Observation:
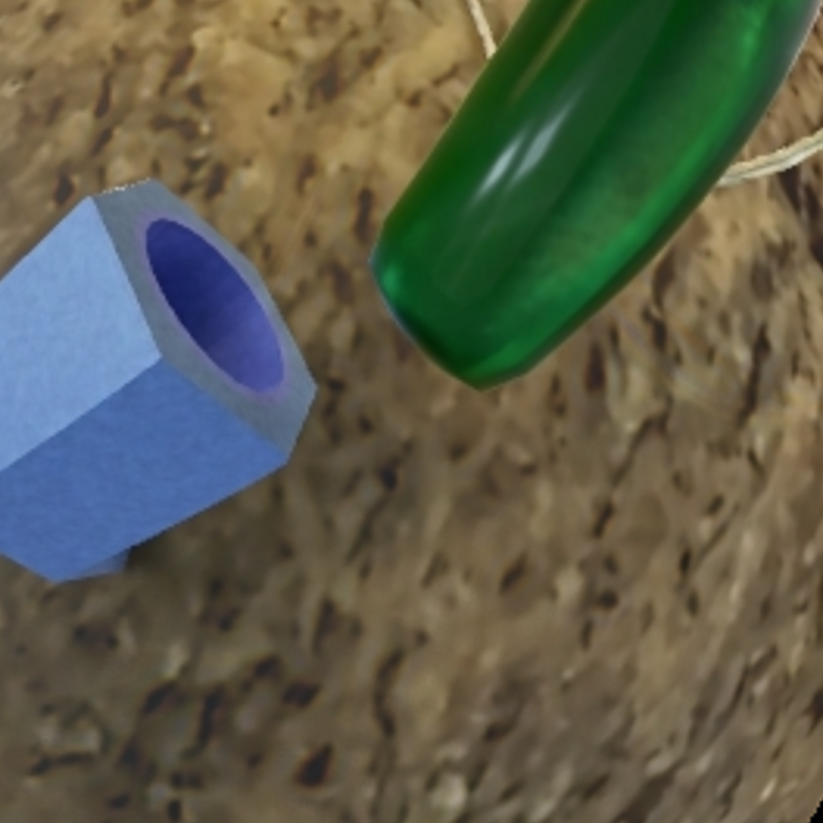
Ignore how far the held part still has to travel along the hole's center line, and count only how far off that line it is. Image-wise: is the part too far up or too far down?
Too far down
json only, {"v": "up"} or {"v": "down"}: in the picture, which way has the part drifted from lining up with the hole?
{"v": "down"}
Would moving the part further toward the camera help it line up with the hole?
No
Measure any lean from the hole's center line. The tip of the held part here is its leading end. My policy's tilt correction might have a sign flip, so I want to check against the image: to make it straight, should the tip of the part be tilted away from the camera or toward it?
The tip should be tilted away from the camera.
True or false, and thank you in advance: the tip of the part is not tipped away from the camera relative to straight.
True
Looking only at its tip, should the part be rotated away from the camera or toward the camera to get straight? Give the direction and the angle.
Away from the camera, 3°
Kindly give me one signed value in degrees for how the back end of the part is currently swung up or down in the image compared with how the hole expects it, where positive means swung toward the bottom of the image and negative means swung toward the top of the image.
-9°
